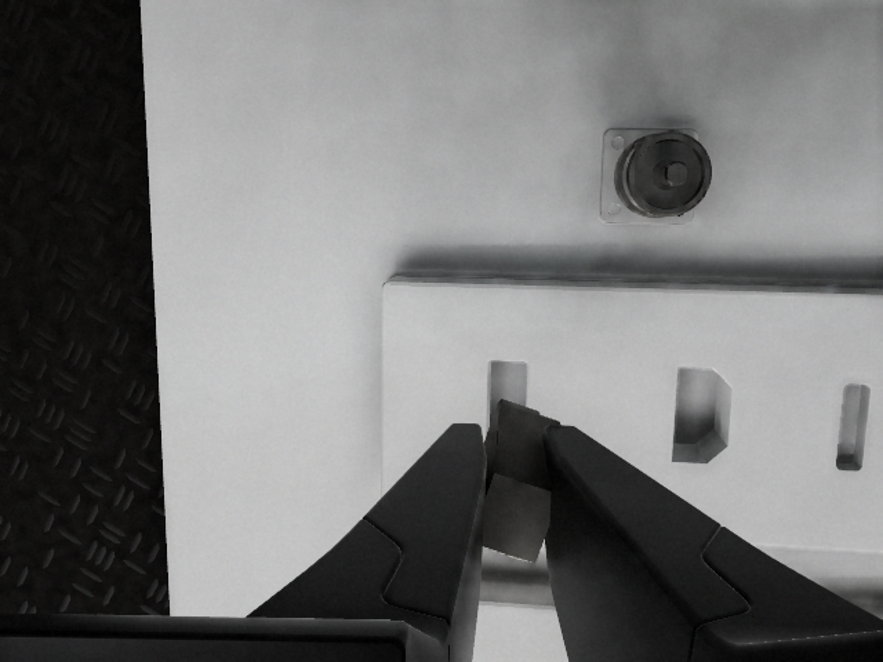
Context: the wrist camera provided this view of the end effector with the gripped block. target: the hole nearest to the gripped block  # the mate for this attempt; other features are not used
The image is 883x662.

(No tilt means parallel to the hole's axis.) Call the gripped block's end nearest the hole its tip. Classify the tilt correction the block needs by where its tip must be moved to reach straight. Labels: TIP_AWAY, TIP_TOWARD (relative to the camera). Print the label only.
TIP_TOWARD
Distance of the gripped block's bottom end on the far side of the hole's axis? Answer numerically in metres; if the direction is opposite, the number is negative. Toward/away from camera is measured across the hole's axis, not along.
0.0001
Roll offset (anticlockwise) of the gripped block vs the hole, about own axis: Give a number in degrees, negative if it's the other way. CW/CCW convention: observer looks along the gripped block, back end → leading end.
-18
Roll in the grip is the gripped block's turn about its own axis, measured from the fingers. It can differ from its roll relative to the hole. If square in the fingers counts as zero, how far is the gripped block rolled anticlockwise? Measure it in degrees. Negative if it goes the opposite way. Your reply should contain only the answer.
-17
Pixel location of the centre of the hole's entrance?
(506, 409)
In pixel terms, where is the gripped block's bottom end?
(500, 458)
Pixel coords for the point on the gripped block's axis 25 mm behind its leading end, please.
(514, 516)
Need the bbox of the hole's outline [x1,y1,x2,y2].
[485, 360, 527, 458]
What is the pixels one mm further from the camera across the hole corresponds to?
5.0
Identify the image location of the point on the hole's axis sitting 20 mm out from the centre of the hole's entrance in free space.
(502, 441)
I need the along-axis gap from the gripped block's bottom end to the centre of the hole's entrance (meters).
0.0285 m
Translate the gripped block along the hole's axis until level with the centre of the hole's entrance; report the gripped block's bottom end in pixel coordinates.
(506, 410)
